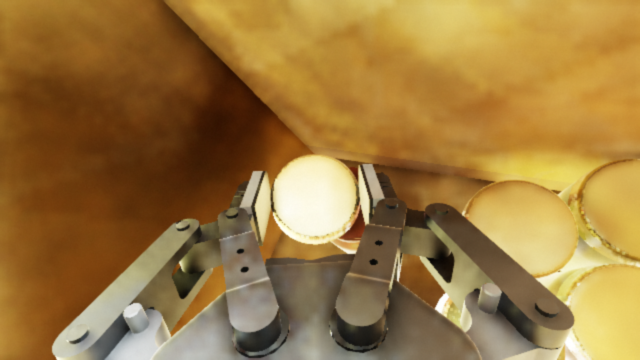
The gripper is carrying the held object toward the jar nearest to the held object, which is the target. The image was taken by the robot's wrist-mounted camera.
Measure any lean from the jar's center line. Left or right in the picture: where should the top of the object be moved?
Left
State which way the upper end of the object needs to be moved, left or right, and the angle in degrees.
Left, 14 degrees
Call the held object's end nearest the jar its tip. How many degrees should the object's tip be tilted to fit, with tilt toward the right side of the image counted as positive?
14°
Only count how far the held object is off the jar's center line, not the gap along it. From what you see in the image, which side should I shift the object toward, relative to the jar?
The right
